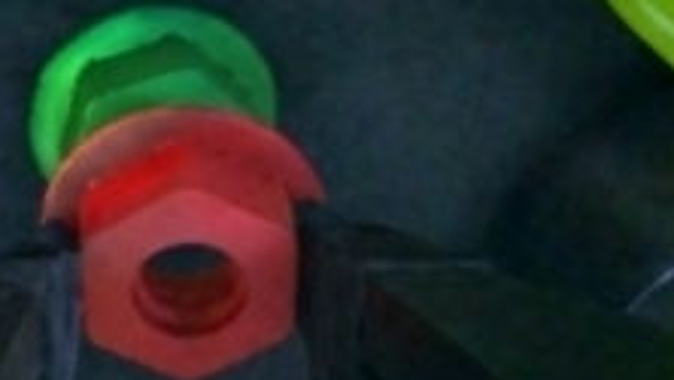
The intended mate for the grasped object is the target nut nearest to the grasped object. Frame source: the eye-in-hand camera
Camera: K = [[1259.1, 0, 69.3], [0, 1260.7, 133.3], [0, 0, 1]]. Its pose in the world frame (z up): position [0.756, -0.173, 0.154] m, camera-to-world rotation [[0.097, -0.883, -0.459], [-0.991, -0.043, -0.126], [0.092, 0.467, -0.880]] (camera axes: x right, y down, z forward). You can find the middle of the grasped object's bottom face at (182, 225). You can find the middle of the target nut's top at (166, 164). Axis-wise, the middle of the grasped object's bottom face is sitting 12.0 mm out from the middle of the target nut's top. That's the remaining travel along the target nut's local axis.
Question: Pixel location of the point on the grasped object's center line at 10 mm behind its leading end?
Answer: (187, 274)
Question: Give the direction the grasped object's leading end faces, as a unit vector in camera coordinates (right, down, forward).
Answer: [0.02, -0.50, 0.87]
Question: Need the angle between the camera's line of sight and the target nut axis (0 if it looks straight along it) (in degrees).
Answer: 30.9°
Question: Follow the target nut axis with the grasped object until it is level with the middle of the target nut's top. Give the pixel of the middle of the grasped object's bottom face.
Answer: (167, 176)
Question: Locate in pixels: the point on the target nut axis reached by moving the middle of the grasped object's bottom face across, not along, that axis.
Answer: (182, 212)
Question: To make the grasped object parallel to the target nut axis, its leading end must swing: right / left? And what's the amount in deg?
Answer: Left, 6.9°
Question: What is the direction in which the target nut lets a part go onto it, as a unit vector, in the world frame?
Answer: [0.00, 0.00, -1.00]
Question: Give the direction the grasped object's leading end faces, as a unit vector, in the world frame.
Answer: [0.04, -0.11, -0.99]
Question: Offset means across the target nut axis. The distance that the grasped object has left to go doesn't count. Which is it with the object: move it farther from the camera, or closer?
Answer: Move it closer to the camera, 2 mm.
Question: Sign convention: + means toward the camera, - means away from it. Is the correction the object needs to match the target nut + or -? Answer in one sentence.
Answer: The correction is +.
